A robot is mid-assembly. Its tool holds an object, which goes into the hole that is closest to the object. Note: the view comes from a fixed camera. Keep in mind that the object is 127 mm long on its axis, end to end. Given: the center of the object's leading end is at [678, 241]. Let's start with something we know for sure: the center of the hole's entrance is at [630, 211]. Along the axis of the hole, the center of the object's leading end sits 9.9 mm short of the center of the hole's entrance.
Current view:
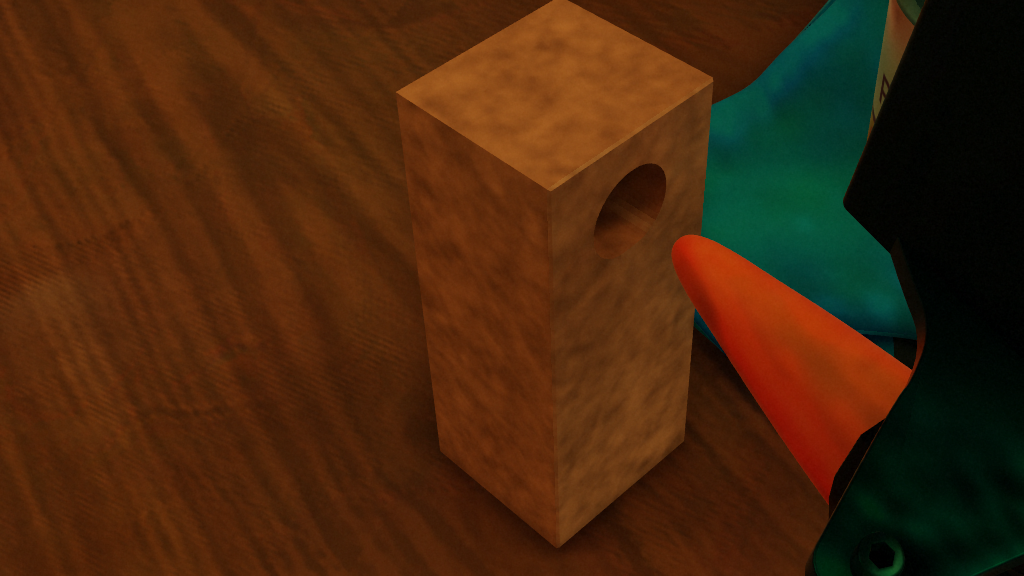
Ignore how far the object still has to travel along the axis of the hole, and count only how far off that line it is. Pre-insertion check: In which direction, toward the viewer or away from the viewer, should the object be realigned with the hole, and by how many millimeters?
Toward the viewer, 2.5 mm

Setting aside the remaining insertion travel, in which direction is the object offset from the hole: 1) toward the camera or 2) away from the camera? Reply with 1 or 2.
2

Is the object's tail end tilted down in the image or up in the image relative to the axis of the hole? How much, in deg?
11.7° down

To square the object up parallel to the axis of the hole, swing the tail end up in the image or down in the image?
up

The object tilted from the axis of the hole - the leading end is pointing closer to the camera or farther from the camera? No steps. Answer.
farther
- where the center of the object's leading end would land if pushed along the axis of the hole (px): [636, 215]
